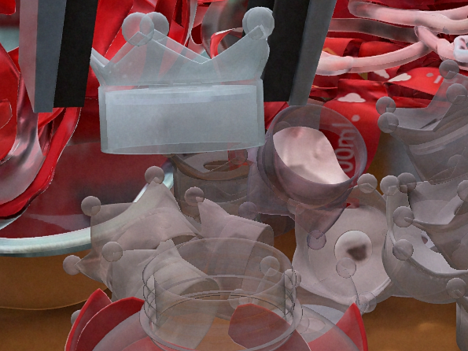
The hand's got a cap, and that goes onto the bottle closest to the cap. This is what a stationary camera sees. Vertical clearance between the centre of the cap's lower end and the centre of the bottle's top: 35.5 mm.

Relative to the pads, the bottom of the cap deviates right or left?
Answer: Right
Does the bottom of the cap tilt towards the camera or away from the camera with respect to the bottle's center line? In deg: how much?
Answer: Towards, 20°
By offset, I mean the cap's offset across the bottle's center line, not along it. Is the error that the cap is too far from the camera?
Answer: No
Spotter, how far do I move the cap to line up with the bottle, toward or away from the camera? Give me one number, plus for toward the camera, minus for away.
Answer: -7.2 mm
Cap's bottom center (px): (183, 148)
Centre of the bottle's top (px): (217, 268)
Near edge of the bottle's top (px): (219, 303)
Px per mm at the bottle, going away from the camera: 1.8
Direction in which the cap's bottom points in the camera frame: [0.04, 0.99, 0.09]
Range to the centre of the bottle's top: 50.8 cm
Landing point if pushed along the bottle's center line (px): (189, 282)
